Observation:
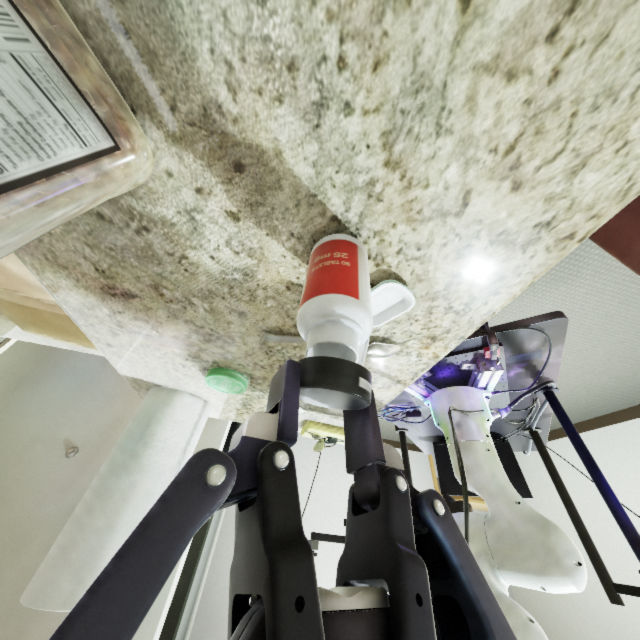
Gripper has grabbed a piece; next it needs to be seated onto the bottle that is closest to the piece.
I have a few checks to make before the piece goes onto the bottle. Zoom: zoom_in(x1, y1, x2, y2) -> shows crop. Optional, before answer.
zoom_in(250, 280, 390, 420)
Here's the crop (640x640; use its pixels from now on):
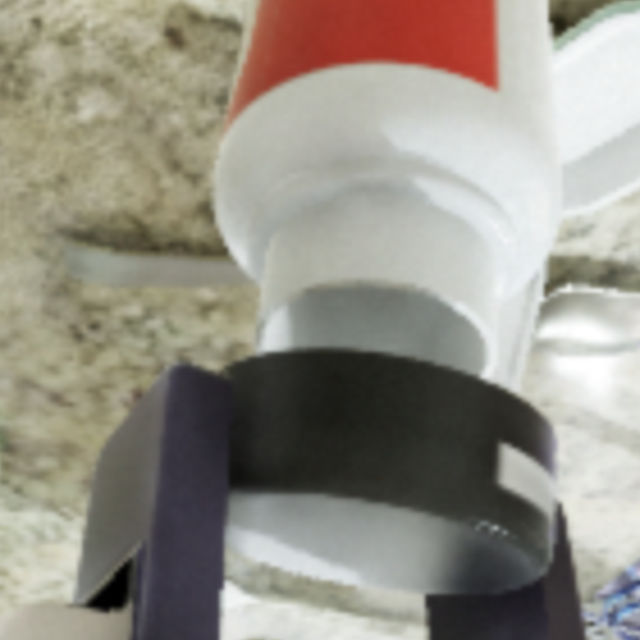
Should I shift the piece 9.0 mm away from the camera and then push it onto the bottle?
Not yet. Swing the piece's back end 4° right and 10° toward the camera, pivoting on its leading end. Then make that move, and slide it straight on.
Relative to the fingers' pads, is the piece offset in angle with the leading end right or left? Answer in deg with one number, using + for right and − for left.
0
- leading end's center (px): (378, 420)
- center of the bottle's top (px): (375, 352)
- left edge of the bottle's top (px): (253, 343)
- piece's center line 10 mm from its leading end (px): (366, 508)
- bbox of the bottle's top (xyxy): [253, 279, 498, 415]
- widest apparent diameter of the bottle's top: 245 px
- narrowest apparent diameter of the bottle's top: 135 px
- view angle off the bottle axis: 57°
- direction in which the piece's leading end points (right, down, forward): [0.16, -0.83, 0.53]
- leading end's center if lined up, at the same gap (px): (367, 457)
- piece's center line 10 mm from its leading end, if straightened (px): (372, 503)
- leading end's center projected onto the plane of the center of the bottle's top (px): (385, 313)
